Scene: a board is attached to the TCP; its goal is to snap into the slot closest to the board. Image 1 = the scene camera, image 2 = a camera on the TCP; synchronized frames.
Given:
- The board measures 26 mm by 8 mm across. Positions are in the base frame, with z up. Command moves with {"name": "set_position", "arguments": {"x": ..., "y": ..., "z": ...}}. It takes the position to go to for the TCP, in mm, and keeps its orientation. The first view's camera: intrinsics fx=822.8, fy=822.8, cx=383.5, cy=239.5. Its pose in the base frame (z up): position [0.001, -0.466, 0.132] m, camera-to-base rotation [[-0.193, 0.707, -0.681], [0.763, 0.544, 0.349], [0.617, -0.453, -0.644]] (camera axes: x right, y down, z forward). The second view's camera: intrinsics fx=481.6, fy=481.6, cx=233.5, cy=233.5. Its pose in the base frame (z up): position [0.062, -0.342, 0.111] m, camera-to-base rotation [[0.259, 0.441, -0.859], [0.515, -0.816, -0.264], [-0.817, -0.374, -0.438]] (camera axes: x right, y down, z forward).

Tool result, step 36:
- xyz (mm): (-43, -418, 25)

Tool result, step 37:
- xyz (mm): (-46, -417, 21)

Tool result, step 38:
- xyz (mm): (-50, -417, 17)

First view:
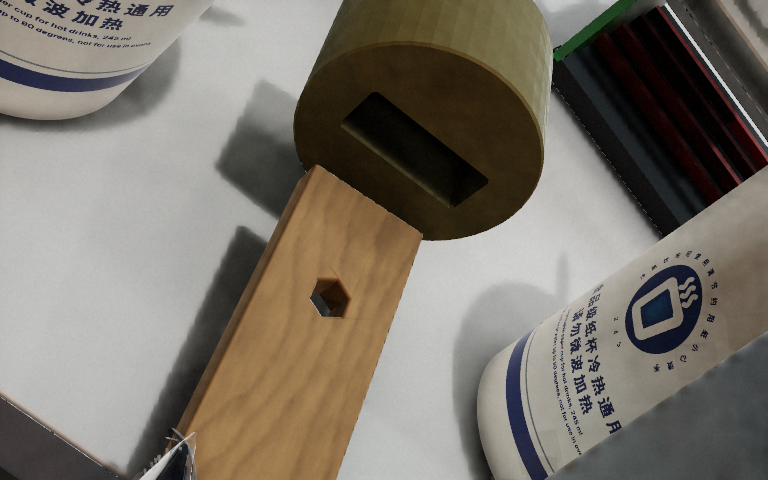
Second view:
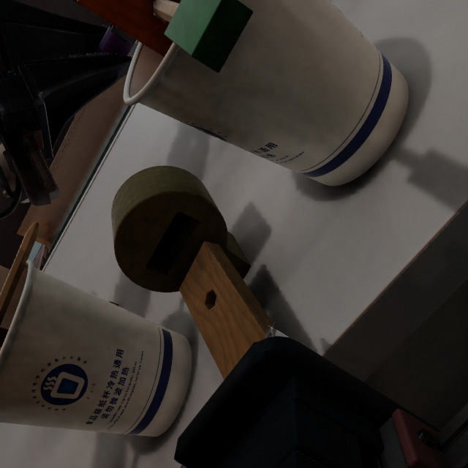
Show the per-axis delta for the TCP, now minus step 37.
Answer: (-4, 0, -4)
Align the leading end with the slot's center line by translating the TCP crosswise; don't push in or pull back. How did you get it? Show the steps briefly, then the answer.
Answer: Now at (-50, -417, 17)
Move by (0, 2, 12)
x: -50 + 0 = -50
y: -417 + 2 = -415
z: 17 + 12 = 29
Final answer: {"name": "set_position", "arguments": {"x": -50, "y": -415, "z": 29}}
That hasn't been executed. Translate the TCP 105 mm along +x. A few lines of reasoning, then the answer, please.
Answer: Now at (-50, -417, 17)
Move by (105, 0, 0)
x: -50 + 105 = 55
y: -417 + 0 = -417
z: 17 + 0 = 17
Final answer: {"name": "set_position", "arguments": {"x": 55, "y": -417, "z": 17}}
